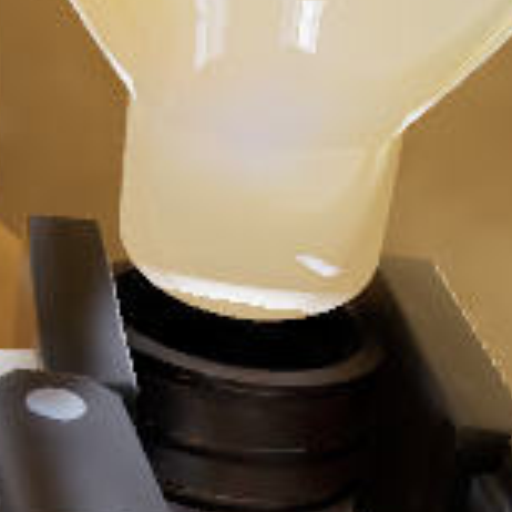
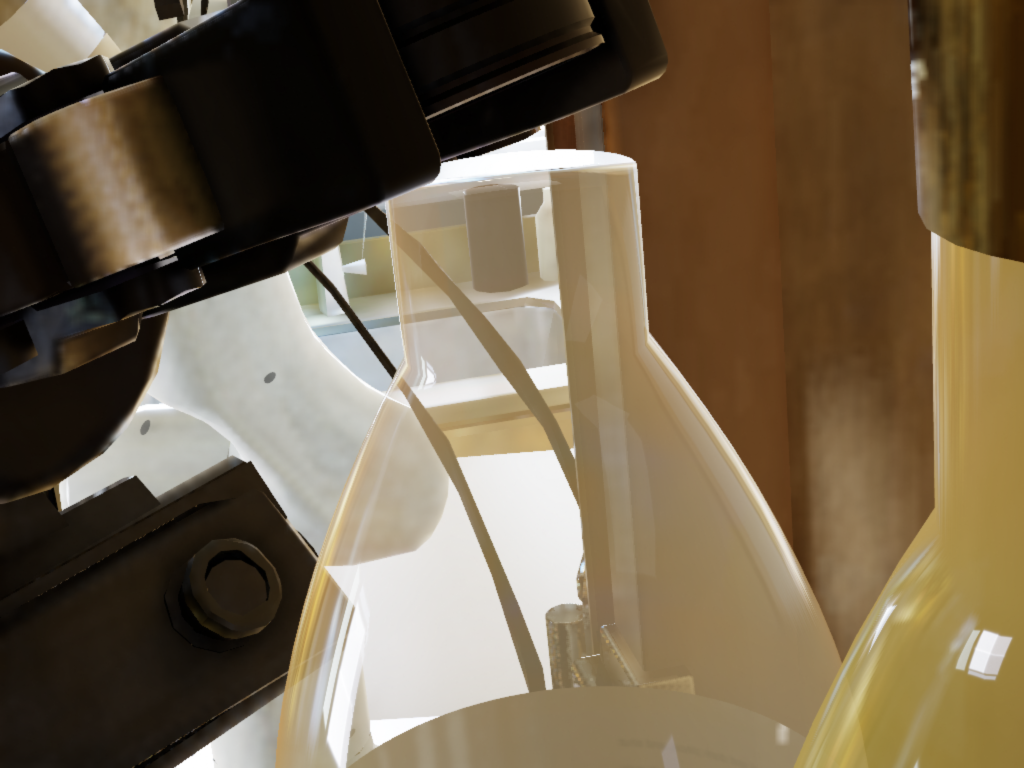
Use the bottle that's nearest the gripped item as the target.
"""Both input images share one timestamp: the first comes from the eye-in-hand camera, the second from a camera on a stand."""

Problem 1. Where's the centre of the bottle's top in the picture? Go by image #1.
[248, 230]
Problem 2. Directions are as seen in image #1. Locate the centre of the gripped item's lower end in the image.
[233, 312]
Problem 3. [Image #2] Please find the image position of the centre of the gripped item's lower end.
[466, 104]
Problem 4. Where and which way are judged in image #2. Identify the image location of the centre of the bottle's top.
[509, 175]
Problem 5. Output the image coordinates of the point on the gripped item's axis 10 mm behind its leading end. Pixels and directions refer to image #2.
[425, 9]
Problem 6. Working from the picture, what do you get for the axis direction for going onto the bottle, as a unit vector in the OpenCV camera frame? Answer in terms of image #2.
[0.10, 0.94, 0.32]
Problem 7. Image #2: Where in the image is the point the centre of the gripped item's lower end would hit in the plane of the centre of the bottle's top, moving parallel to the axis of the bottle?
[473, 175]
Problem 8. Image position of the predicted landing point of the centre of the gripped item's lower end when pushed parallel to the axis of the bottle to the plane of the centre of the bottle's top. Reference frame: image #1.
[241, 257]
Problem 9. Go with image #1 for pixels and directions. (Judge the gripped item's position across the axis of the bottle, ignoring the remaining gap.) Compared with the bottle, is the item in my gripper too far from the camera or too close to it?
It's too close to the camera.
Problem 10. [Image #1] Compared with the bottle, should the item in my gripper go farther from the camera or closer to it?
It should go farther from the camera.
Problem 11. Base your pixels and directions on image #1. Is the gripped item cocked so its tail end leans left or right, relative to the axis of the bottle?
Left
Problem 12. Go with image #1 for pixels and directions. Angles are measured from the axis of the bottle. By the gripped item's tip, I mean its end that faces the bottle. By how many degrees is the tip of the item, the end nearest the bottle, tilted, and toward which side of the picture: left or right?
2° to the right
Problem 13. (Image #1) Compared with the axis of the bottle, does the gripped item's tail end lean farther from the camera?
No
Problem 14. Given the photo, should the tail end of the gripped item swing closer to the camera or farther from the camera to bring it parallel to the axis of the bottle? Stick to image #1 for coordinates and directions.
Farther
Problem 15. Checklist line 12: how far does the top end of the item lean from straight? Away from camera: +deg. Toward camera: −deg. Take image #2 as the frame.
9°
